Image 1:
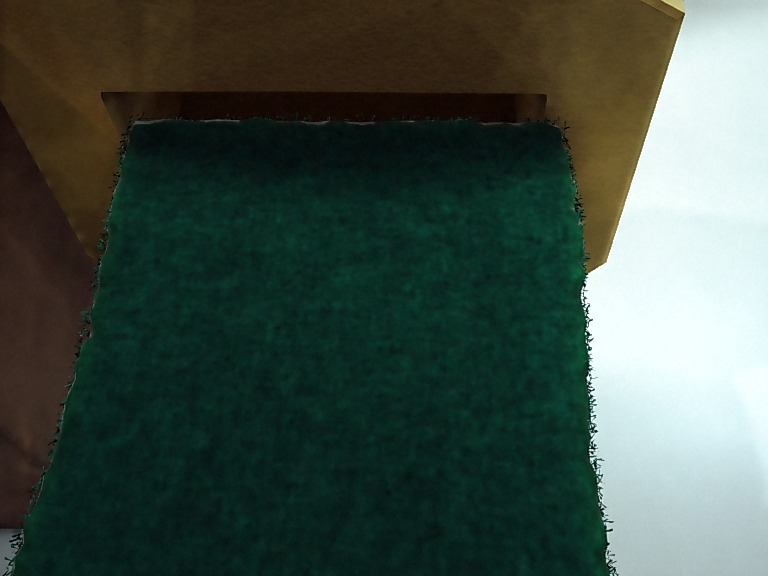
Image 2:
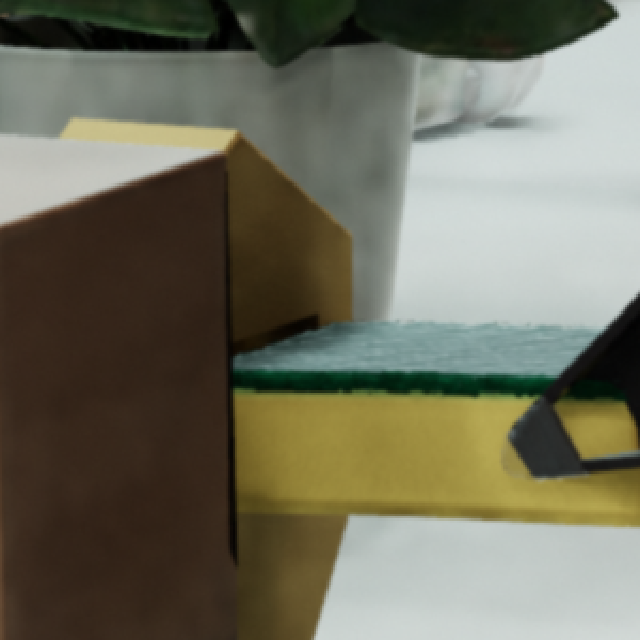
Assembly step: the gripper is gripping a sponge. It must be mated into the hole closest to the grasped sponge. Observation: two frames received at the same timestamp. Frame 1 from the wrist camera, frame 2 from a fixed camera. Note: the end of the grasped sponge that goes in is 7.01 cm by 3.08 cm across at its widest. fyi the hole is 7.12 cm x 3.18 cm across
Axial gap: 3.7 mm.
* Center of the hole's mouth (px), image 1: [328, 159]
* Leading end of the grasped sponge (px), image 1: [350, 176]
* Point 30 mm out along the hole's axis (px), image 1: [313, 306]
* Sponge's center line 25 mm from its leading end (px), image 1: [341, 294]
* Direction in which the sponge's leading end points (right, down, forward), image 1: [0.03, -0.80, 0.60]
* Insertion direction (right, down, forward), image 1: [0.04, -0.84, 0.55]
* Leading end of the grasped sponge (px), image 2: [266, 410]
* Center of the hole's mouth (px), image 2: [242, 412]
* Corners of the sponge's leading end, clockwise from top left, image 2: [186, 367], [333, 317], [341, 451], [194, 510]
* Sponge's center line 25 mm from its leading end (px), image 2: [370, 413]
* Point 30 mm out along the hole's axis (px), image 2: [367, 425]
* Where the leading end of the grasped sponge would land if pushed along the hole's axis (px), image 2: [251, 409]
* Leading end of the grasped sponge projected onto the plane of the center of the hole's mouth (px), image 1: [351, 159]
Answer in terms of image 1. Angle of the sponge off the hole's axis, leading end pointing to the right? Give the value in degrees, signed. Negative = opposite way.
0
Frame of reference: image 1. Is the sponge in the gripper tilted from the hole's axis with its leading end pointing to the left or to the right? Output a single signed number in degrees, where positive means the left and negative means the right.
0
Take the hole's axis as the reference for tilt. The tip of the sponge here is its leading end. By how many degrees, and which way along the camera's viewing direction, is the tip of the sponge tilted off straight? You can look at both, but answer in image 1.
4° away from the camera
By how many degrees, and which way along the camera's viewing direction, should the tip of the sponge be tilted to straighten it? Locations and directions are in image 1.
4° toward the camera
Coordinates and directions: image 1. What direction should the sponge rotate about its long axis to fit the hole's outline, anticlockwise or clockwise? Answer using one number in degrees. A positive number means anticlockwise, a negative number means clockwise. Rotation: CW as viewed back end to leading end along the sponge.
+1
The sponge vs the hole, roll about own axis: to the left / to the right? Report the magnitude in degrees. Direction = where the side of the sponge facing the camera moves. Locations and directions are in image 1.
Right, 1 degree
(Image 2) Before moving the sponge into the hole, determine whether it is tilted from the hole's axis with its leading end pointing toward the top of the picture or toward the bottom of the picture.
Down
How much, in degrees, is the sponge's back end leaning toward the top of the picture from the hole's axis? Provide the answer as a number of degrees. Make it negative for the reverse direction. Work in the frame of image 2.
+4
